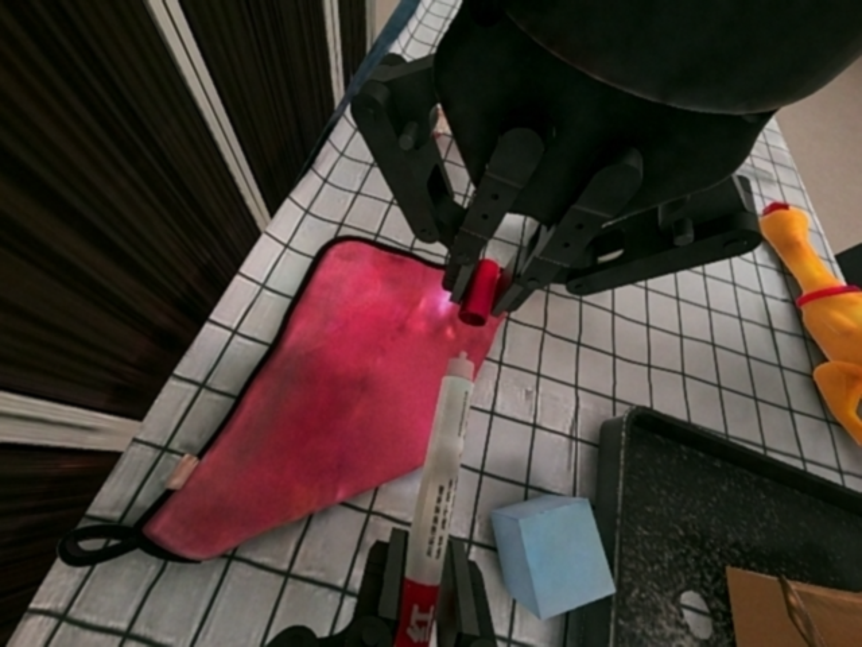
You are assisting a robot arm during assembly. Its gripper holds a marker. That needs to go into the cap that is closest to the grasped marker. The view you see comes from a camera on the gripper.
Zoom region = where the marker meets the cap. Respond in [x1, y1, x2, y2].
[390, 270, 570, 450]
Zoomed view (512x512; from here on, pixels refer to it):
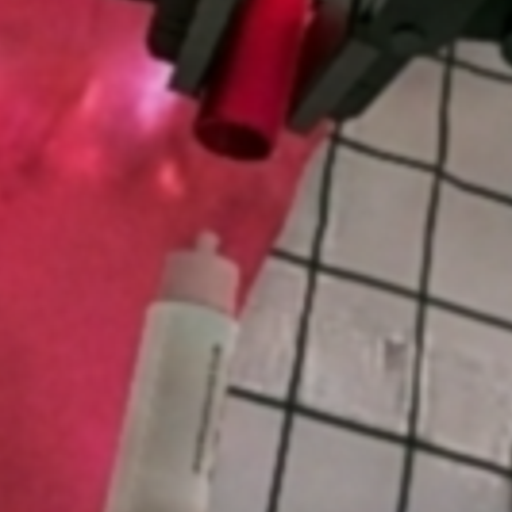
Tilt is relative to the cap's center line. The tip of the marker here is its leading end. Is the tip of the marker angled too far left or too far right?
Too far left
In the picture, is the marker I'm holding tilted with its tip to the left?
Yes
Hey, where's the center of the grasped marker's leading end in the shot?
[209, 231]
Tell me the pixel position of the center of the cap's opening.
[233, 141]
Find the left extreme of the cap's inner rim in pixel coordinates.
[196, 131]
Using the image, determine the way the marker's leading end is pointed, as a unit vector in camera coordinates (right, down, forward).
[0.22, -0.89, 0.41]
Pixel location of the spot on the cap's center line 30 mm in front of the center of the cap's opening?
[191, 290]
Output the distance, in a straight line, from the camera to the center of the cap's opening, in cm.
16.8 cm
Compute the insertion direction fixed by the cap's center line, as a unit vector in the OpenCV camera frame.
[0.29, -0.85, 0.43]
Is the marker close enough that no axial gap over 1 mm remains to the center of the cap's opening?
no
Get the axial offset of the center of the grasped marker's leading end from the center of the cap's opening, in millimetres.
19.0 mm
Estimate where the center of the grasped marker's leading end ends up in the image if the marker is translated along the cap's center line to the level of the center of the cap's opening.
[235, 140]
